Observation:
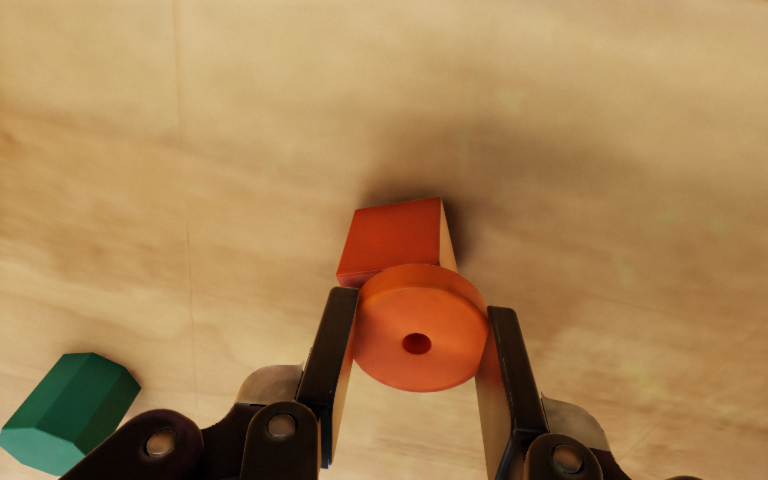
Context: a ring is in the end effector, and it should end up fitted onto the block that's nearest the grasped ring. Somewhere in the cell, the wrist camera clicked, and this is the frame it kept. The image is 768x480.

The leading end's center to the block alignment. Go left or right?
left

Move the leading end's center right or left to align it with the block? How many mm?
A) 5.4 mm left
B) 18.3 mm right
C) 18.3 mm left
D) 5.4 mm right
A

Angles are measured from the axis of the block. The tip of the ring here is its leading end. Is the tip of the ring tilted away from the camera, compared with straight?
Yes

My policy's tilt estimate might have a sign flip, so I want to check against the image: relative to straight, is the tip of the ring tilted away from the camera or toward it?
The tip is tilted away from the camera.

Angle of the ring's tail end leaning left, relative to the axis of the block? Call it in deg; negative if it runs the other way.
-0.7

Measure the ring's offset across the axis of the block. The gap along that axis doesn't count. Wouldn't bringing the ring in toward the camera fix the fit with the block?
No

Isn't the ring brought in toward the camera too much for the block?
Yes

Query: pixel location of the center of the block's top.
[400, 313]

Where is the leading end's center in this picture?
[419, 318]

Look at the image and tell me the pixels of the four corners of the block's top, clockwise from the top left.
[333, 275], [439, 260], [461, 348], [368, 356]

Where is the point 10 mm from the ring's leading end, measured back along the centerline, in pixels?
[418, 344]

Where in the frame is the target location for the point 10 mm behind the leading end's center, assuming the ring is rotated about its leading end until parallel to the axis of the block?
[417, 347]

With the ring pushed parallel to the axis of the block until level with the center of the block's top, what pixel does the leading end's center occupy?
[419, 313]
